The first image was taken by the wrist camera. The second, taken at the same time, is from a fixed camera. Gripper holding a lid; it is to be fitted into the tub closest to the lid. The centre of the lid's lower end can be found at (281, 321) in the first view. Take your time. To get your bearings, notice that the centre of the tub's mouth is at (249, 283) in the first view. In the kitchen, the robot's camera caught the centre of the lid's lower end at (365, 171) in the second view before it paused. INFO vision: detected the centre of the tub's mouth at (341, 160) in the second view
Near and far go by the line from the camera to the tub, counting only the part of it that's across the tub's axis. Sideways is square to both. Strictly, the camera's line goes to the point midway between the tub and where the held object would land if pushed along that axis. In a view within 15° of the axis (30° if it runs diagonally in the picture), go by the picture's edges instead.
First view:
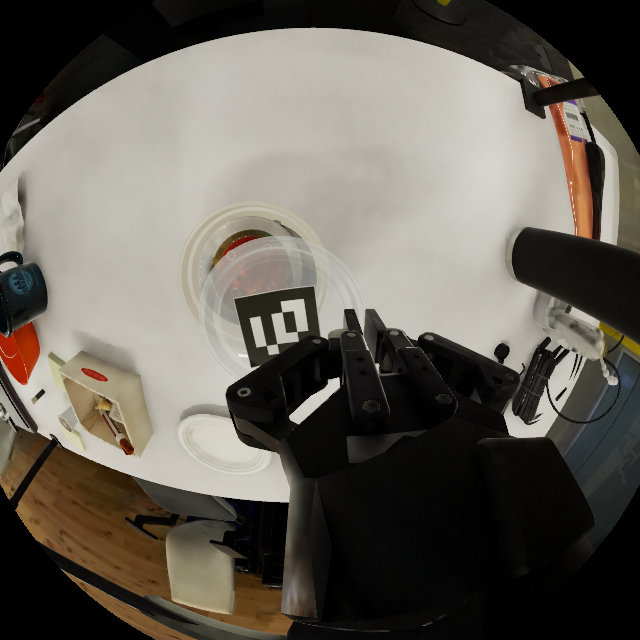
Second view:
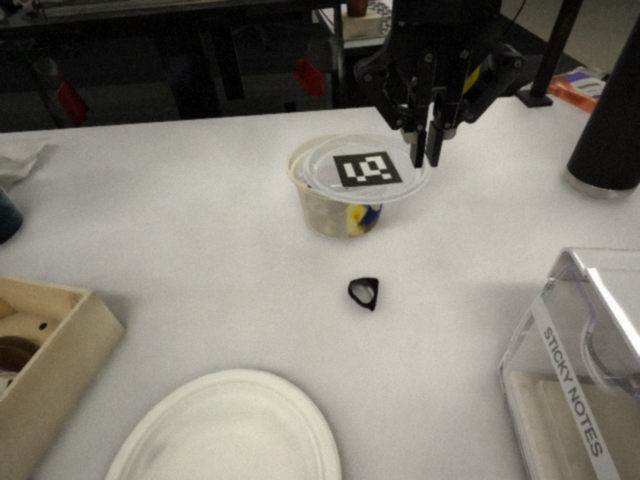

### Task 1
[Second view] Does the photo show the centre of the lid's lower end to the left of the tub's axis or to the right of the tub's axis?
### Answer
right
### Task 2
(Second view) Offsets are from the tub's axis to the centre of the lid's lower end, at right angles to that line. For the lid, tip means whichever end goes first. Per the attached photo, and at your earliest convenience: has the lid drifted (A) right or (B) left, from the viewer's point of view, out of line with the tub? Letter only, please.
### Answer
A
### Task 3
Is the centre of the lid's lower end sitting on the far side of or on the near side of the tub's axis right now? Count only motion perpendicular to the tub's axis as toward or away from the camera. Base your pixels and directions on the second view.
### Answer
near side
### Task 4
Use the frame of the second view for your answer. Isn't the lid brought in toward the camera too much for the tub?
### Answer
Yes
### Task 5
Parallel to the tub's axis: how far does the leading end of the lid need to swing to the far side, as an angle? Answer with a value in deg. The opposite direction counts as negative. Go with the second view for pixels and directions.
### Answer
+0.7
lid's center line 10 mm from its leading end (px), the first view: (279, 327)
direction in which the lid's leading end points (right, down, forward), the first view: [-0.04, -0.38, 0.92]
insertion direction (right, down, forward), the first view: [-0.04, -0.39, 0.92]
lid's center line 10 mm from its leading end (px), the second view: (366, 162)
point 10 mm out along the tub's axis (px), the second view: (341, 151)
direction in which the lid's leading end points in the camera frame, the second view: [0.06, 0.72, 0.69]
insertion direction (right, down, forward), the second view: [0.06, 0.71, 0.70]
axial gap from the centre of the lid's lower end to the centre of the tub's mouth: 4 mm
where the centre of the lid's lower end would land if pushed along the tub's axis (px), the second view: (365, 174)
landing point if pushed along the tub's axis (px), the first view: (281, 319)
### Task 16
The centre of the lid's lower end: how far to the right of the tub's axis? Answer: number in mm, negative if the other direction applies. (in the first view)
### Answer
+33
